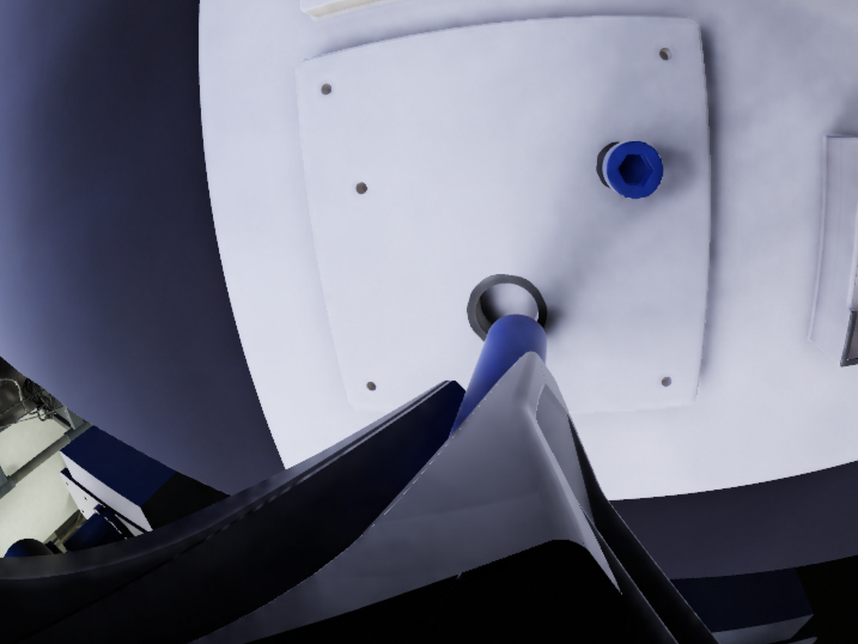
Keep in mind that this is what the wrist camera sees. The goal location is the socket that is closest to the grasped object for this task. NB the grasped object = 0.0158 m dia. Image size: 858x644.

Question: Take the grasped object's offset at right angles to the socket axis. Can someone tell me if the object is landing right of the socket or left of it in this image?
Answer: It's landing right of it.

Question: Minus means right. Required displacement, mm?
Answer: 4.4 mm

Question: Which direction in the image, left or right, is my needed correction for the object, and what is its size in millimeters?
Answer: Left, 4.4 mm

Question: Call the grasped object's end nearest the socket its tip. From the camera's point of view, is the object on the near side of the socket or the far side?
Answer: The far side.

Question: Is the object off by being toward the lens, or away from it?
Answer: Away from the lens, 4.4 mm.
